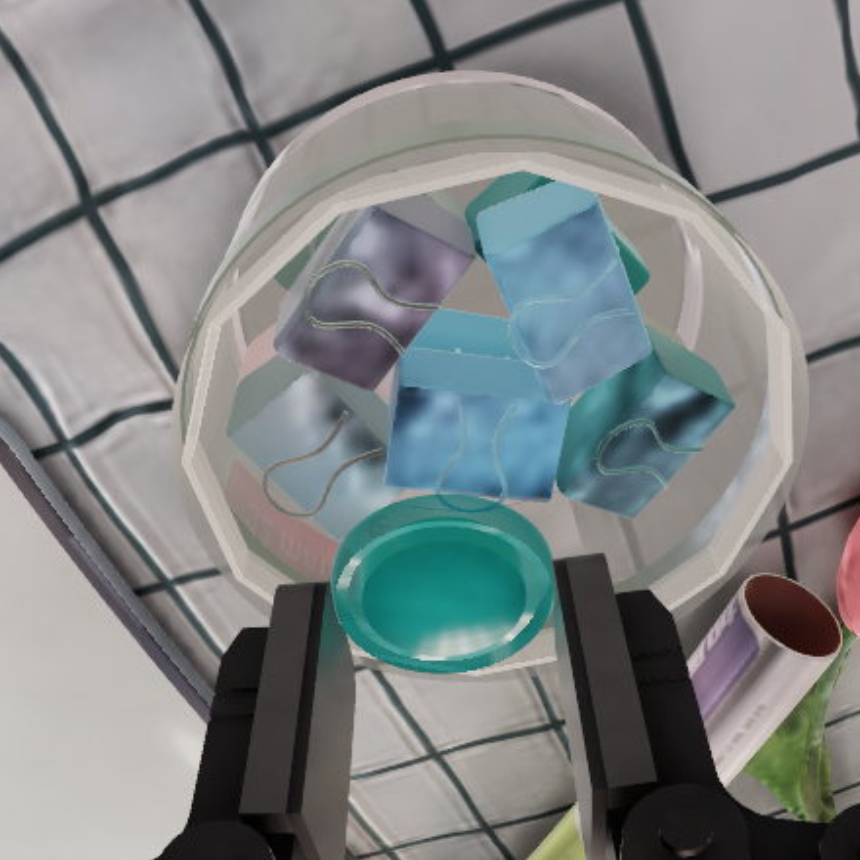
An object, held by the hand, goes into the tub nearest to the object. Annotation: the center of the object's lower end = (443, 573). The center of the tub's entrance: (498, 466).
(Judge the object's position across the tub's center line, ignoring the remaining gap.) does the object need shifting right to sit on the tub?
yes
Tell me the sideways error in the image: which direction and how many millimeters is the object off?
Left, 9.5 mm
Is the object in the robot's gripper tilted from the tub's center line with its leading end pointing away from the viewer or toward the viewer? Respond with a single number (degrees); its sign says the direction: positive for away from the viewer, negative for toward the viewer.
0
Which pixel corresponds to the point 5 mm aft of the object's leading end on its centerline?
(444, 600)
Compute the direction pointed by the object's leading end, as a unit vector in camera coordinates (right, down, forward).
[0.01, -0.51, 0.86]
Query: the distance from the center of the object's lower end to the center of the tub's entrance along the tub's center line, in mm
22.2
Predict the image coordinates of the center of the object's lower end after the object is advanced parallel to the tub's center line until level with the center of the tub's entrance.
(435, 473)
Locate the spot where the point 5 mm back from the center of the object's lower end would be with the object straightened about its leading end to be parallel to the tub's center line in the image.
(444, 600)
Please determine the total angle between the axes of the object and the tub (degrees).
1
